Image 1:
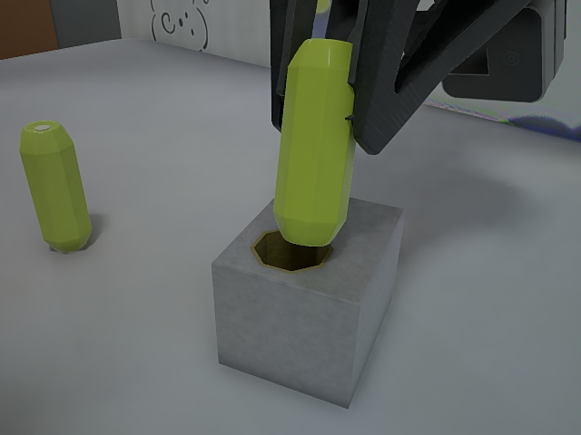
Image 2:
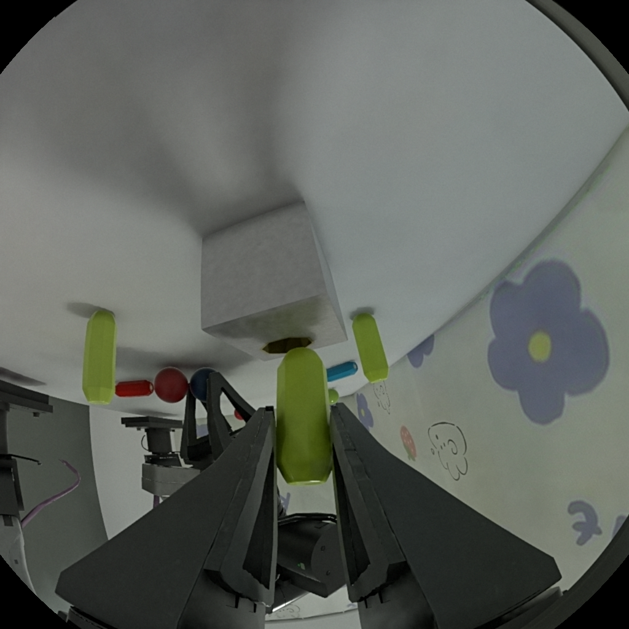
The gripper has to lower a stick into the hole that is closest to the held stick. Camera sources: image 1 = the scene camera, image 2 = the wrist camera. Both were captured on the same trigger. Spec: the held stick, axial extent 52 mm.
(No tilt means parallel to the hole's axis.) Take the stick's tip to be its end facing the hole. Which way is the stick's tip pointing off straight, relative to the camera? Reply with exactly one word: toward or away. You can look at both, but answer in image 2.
away

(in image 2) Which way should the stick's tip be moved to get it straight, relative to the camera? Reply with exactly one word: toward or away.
toward

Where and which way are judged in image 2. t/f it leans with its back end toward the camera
true

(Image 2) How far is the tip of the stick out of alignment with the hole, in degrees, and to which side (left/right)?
8 degrees, right

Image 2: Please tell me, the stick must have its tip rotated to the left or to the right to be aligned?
To the left.

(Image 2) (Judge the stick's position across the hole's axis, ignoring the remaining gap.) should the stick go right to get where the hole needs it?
no
